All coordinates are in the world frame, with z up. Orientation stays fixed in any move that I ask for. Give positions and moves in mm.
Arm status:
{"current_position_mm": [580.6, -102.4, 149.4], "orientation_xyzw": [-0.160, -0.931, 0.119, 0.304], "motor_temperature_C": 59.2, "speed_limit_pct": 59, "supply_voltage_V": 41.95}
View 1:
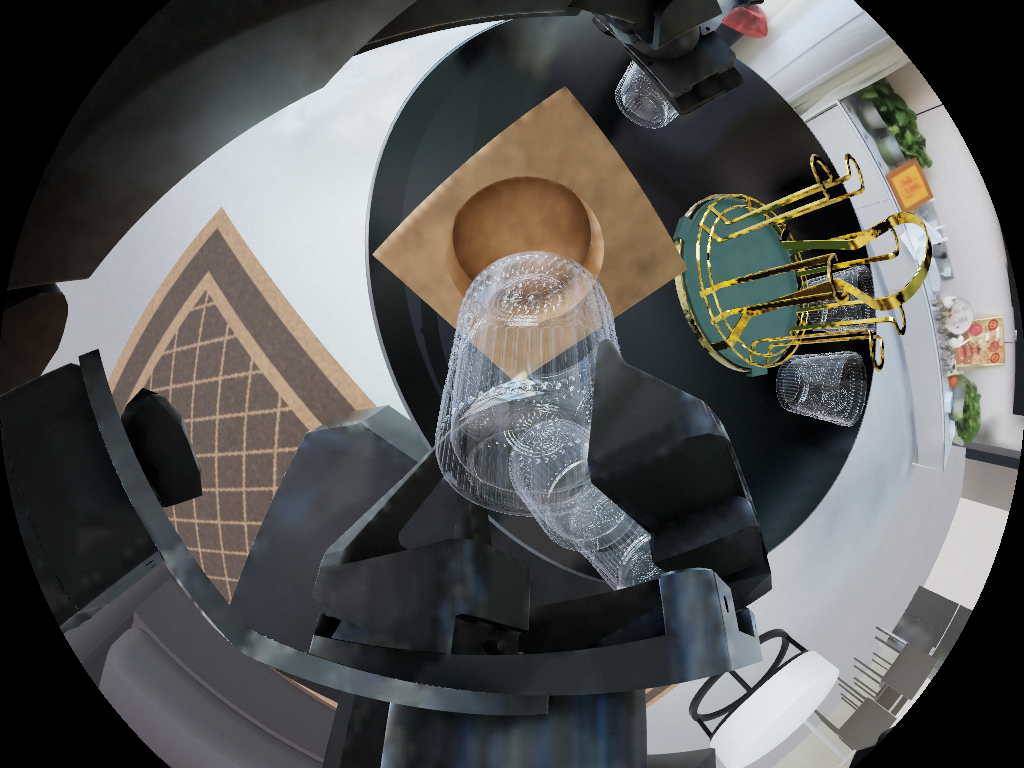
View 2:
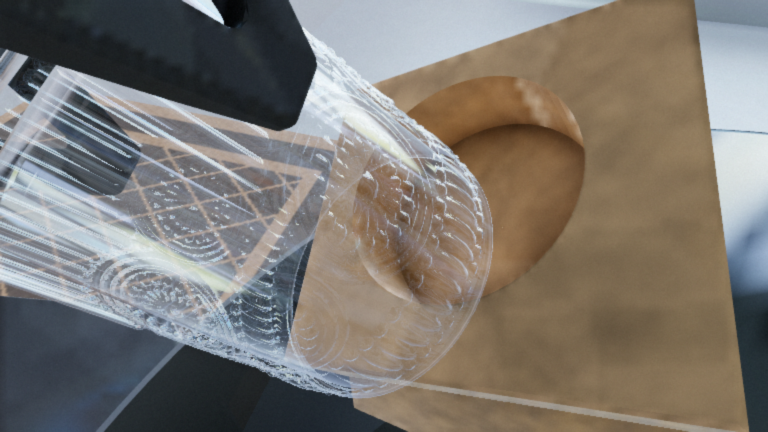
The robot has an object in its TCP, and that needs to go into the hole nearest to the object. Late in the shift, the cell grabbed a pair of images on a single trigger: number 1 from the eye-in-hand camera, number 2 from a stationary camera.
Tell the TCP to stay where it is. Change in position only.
[0.0, 0.0, 0.0]
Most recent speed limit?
59%
